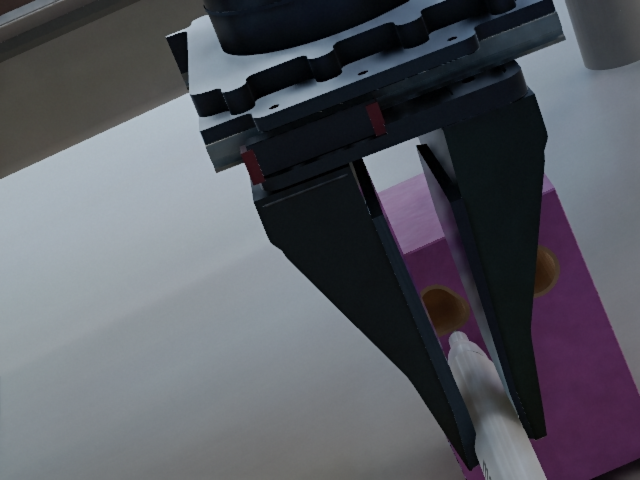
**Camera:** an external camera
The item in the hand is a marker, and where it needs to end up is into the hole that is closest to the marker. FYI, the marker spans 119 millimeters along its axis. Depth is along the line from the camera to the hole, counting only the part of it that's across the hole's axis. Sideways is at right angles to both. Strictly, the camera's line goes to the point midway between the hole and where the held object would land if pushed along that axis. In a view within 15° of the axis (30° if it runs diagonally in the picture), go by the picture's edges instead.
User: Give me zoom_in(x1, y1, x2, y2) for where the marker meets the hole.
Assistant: zoom_in(330, 230, 520, 420)
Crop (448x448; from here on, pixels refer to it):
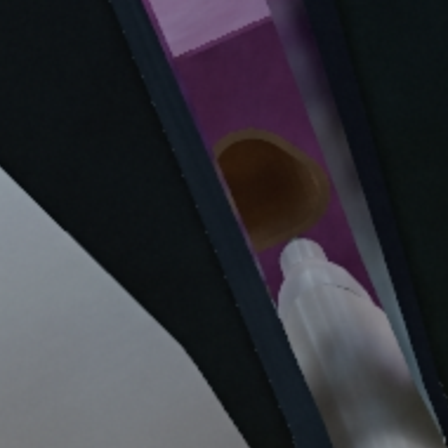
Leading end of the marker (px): (294, 241)
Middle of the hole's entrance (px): (259, 193)
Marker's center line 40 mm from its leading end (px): (359, 398)
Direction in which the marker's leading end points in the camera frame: [-0.09, -0.35, 0.93]
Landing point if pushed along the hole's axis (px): (284, 215)

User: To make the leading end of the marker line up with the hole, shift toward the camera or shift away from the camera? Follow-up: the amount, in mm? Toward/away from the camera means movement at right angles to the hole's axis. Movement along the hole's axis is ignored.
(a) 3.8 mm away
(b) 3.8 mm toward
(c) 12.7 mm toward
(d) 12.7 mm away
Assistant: b

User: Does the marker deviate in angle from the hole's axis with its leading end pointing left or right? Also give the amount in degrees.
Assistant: 0°
